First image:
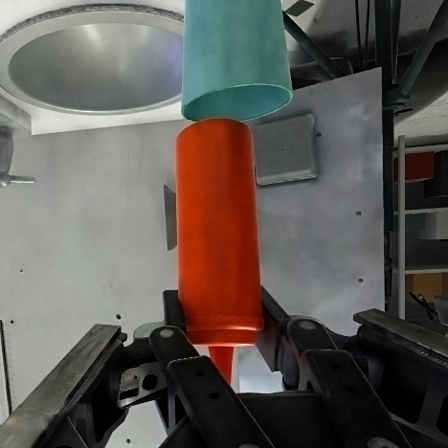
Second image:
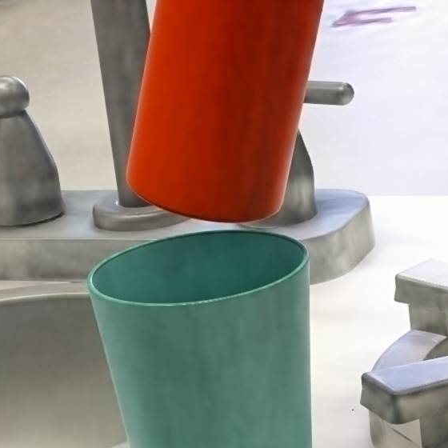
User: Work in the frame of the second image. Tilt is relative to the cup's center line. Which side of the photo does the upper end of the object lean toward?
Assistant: The right.

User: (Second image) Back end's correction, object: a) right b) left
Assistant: b

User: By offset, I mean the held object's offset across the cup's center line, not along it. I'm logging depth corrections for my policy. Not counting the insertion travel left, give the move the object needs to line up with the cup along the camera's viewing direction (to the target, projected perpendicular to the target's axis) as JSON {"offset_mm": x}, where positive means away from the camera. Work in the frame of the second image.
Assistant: {"offset_mm": -9.9}

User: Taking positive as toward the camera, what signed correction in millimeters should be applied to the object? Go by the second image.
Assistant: +9.9 mm

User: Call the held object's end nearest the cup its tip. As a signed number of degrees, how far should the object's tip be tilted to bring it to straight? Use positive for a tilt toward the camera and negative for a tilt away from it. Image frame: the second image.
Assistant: +6°

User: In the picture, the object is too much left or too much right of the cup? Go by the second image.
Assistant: Too much right

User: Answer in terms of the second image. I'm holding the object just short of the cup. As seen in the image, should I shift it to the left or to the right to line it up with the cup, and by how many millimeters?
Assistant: To the left, 3.5 mm
